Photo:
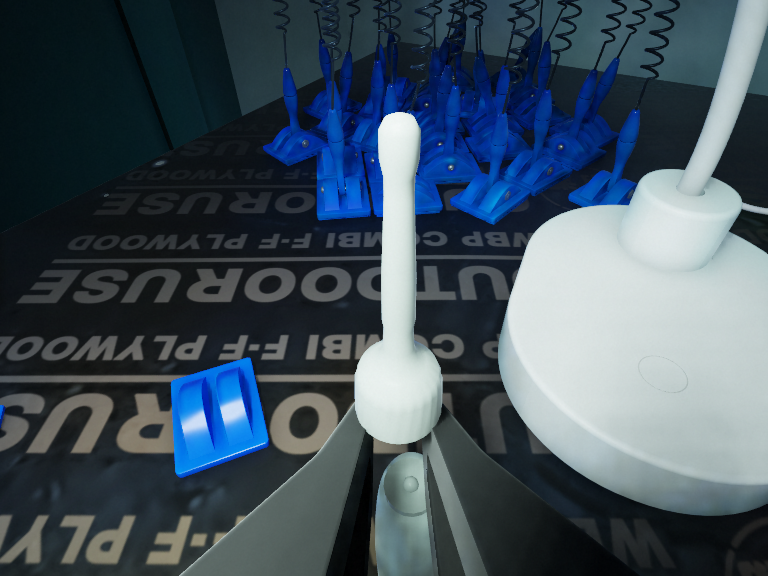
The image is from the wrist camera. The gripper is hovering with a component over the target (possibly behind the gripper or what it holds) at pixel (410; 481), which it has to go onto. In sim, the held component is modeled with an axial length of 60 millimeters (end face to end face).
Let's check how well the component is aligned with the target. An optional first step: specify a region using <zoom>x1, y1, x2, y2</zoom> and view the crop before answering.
<zoom>300, 290, 530, 520</zoom>
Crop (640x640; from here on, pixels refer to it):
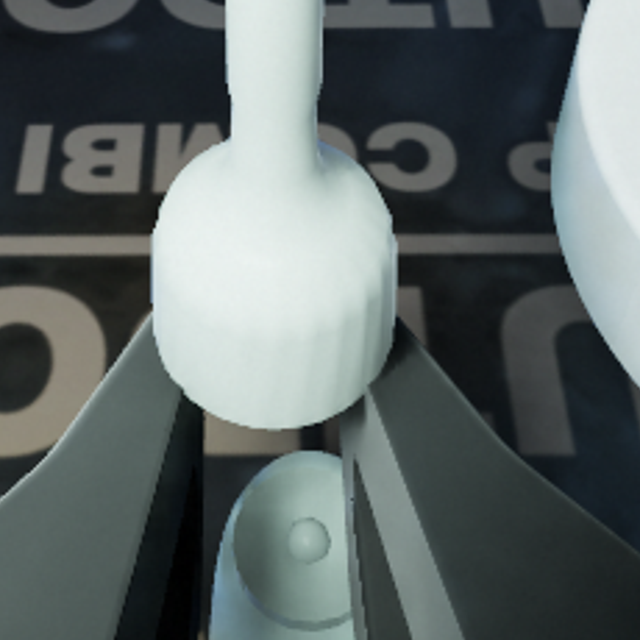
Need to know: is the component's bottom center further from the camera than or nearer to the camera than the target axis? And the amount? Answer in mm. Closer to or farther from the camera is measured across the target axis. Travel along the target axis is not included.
Further, 4 mm
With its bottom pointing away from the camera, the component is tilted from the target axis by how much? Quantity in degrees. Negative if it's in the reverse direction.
-2
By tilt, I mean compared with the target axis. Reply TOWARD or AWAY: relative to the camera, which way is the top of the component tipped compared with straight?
AWAY
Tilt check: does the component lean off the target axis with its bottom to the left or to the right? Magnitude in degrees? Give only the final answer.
0°
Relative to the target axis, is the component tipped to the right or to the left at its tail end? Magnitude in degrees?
0°
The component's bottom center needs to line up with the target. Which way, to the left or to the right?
Right
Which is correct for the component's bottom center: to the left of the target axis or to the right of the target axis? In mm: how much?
Left, 3 mm
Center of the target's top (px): (308, 533)
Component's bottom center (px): (273, 319)
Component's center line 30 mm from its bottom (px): (274, 30)
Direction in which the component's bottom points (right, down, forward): [0.02, 0.75, 0.66]
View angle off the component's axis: 34°
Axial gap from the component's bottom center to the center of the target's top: 27 mm
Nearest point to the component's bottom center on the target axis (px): (317, 374)
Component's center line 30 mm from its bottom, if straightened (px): (275, 41)
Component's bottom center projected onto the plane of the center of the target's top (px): (272, 482)
